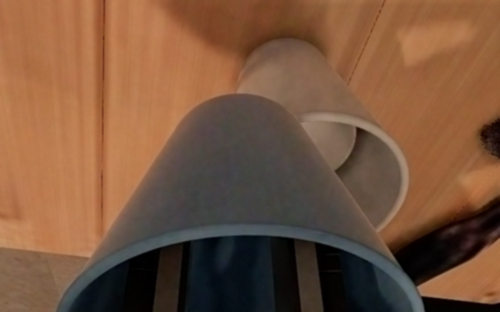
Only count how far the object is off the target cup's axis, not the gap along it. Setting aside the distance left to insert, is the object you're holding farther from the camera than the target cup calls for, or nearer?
Nearer
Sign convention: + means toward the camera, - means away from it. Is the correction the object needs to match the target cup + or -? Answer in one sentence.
The correction is -.
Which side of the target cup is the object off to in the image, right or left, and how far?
Left, 25.3 mm
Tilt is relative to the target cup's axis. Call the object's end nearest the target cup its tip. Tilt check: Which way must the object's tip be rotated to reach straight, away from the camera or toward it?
The tip must be rotated 4° toward the camera.
